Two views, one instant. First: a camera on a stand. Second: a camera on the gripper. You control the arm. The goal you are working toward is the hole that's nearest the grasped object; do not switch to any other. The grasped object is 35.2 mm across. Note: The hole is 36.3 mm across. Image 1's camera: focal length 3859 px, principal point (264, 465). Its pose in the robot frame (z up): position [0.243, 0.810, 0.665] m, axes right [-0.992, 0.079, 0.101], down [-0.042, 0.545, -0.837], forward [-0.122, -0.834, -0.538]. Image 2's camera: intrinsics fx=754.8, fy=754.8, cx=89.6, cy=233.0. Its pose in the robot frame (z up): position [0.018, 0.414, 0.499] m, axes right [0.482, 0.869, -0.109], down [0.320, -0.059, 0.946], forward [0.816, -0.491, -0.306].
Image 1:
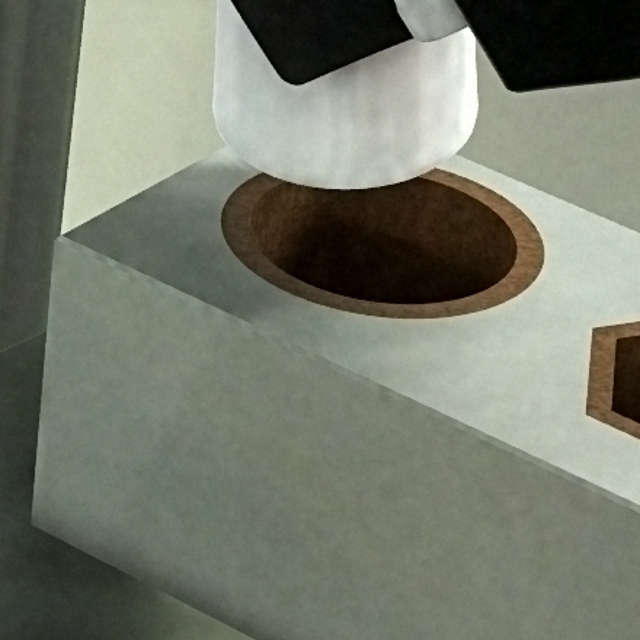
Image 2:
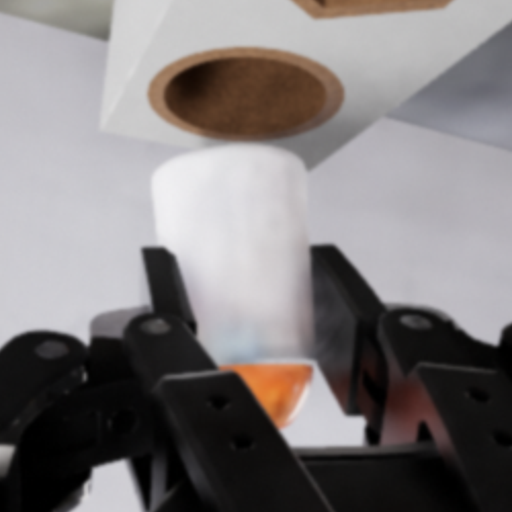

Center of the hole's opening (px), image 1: (383, 234)
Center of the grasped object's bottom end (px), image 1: (345, 122)
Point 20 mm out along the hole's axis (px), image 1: (400, 102)
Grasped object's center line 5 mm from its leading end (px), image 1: (345, 91)
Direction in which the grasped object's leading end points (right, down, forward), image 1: [0.01, 0.78, 0.62]
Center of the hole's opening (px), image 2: (243, 99)
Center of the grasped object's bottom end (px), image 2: (226, 168)
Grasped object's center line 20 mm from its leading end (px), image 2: (232, 252)
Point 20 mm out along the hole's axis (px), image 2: (239, 180)
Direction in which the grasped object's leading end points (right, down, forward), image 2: [-0.03, -0.97, 0.25]
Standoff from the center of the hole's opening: 14 mm
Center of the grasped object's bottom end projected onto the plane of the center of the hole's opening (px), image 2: (229, 115)
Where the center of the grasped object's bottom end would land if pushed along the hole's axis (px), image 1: (333, 212)
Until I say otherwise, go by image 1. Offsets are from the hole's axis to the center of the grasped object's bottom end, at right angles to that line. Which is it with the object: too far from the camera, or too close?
Too far from the camera, 4 mm.
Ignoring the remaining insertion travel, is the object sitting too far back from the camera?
Yes.
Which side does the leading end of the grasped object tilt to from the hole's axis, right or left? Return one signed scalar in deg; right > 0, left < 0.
+6
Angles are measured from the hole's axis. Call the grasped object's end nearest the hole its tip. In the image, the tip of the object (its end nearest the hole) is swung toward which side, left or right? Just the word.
right
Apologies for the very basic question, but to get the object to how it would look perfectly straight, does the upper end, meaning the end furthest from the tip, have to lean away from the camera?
Yes
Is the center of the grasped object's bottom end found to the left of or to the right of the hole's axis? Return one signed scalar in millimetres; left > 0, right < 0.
+7
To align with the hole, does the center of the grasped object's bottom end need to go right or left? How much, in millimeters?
7 mm right
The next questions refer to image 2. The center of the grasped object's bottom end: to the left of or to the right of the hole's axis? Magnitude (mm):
3 mm left
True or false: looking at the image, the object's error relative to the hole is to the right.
False
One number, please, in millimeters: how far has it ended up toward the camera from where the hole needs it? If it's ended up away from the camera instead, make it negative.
-8 mm
